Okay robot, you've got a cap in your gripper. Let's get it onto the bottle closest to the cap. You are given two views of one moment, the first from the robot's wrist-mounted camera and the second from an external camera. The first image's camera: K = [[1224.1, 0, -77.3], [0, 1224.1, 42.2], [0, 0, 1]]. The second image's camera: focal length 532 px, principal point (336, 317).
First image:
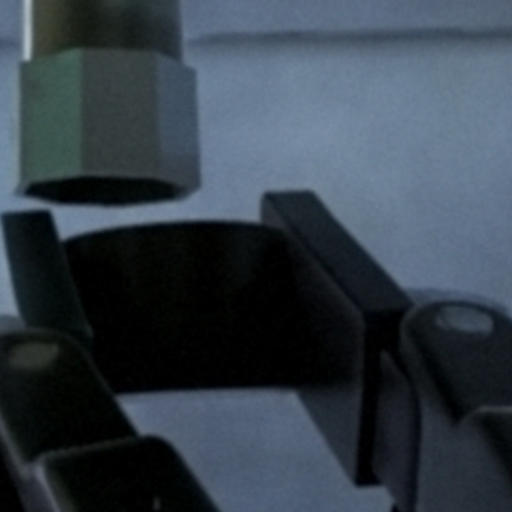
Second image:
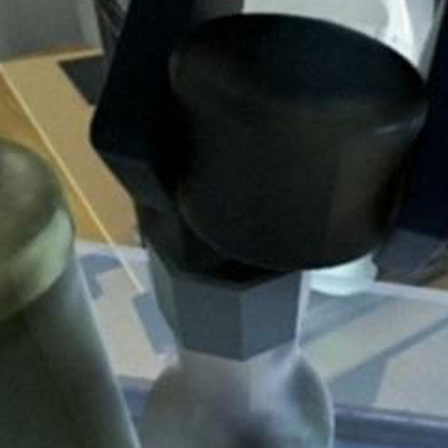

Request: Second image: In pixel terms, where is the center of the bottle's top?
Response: (233, 230)

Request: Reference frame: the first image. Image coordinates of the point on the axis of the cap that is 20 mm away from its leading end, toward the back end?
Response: (182, 397)

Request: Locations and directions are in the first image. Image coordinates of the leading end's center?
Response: (166, 240)

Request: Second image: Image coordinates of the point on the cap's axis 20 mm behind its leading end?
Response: (308, 60)

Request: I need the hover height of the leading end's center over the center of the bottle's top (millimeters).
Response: 6.5 mm

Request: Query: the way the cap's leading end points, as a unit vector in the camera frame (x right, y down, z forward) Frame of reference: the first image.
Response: [-0.04, -0.95, 0.32]

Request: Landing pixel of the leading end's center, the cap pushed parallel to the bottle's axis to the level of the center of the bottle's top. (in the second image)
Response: (286, 234)

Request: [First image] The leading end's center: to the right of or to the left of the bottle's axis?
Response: right

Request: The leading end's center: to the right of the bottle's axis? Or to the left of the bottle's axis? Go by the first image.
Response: right

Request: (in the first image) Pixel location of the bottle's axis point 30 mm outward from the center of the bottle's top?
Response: (110, 426)

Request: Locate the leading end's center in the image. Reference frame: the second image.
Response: (288, 199)

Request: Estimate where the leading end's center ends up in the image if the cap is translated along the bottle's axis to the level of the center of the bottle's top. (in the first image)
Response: (164, 191)

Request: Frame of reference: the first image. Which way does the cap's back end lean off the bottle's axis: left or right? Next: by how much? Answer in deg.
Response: right, 3 deg

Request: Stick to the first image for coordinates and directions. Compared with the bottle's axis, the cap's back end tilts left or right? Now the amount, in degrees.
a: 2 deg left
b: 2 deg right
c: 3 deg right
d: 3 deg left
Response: c

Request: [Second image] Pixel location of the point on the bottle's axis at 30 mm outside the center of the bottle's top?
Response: (227, 18)

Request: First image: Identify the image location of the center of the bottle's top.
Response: (103, 192)
